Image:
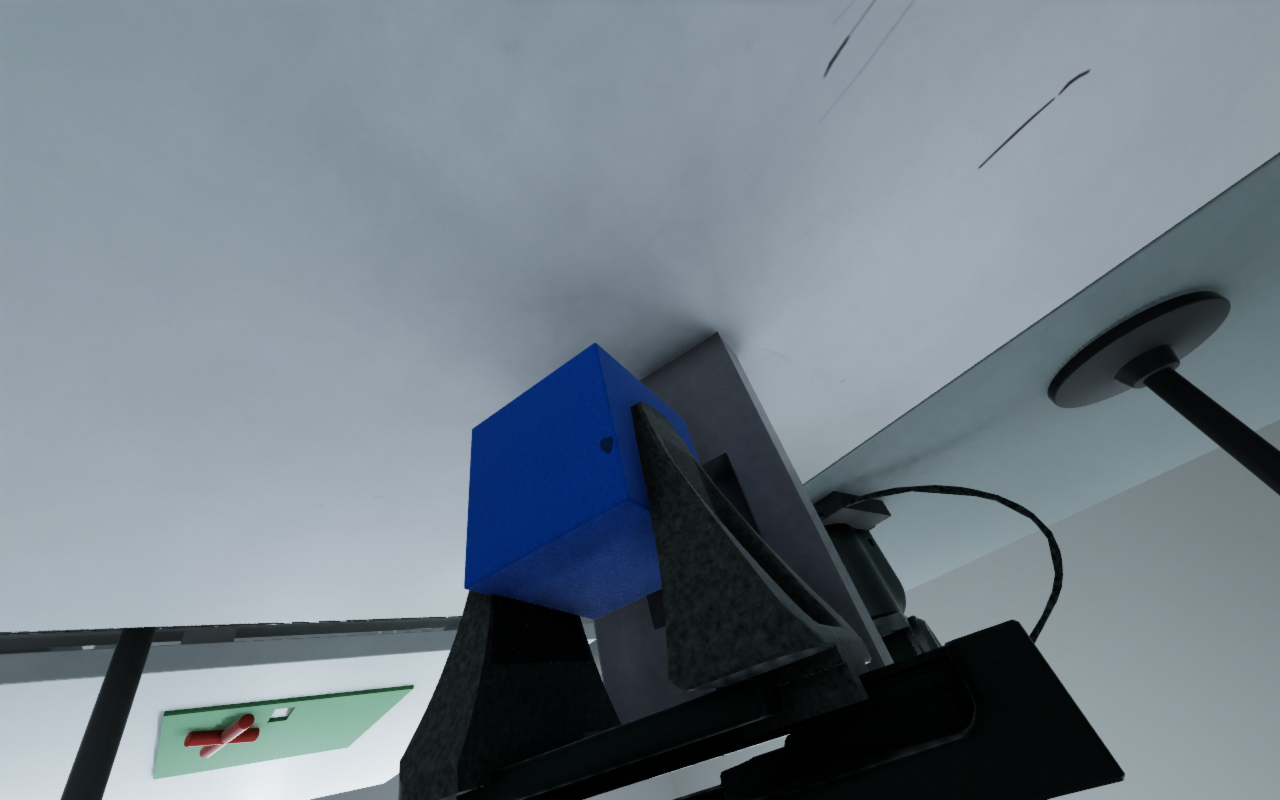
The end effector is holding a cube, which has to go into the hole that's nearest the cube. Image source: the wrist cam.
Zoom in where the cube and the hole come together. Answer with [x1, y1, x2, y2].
[470, 330, 880, 740]
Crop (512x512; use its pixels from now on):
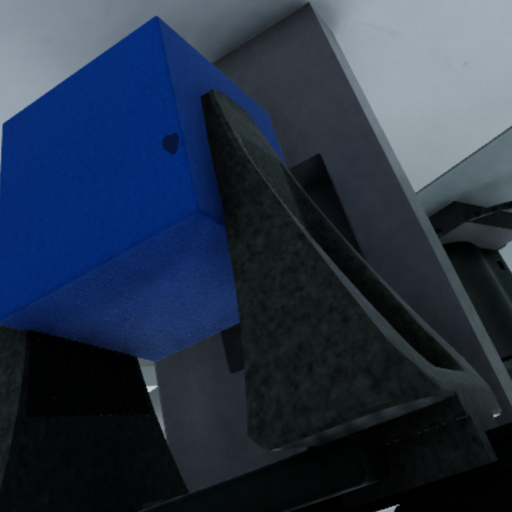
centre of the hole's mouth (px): (277,258)
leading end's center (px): (216,231)
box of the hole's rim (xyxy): [193, 152, 385, 374]
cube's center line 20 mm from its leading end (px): (168,205)
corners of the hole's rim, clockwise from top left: (193,220), (319,152), (385,308), (230,374)
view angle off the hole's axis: 30 deg
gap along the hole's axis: 34.5 mm
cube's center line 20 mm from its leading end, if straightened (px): (171,209)
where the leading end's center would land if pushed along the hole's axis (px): (276,260)
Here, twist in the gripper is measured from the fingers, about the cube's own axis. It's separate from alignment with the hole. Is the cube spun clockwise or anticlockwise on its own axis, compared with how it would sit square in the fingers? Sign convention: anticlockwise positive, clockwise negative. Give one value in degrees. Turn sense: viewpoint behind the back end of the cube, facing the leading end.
0
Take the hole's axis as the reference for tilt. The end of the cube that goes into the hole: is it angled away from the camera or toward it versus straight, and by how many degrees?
Toward the camera, 3°
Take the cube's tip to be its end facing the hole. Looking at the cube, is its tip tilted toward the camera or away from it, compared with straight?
toward
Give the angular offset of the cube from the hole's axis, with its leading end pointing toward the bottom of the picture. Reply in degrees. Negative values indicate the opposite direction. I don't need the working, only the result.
+1
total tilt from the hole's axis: 4 deg
